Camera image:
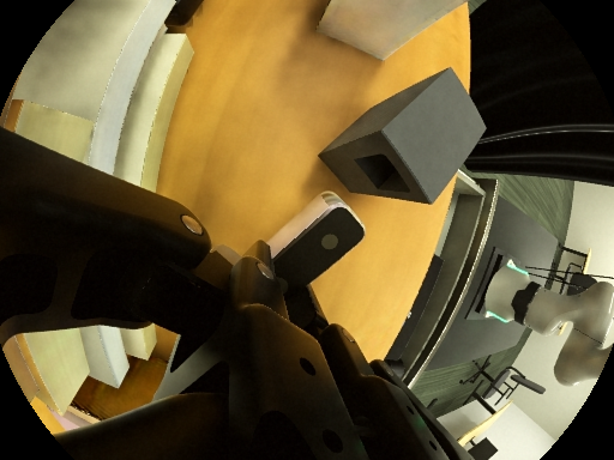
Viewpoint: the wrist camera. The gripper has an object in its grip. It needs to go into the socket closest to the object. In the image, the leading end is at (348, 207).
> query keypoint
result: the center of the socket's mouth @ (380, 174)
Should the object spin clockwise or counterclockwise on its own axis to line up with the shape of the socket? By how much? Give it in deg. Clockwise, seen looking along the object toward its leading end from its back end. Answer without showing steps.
0.0°

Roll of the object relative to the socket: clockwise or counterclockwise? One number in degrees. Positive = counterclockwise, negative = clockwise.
0.0

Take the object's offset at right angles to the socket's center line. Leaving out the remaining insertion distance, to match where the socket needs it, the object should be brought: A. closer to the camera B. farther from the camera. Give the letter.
B

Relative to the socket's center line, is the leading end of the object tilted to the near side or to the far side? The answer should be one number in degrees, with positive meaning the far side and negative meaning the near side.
-10.6

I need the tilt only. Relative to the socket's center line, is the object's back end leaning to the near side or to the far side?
Far side

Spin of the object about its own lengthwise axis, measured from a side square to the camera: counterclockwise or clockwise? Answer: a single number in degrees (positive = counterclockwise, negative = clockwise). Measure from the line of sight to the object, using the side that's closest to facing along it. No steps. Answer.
-20.5

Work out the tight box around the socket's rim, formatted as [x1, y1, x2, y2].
[353, 153, 412, 193]

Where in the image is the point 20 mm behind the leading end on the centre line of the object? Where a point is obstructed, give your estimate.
(310, 241)

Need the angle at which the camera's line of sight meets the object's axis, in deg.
88.5

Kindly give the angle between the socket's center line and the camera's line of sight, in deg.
66.2

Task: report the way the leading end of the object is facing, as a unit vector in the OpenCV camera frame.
[0.73, -0.65, -0.18]

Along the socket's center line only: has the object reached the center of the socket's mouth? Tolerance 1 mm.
No

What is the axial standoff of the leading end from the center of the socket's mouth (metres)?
0.0202

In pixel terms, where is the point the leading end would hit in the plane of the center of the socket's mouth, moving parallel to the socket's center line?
(382, 172)

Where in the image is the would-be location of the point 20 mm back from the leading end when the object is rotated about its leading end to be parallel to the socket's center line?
(311, 244)
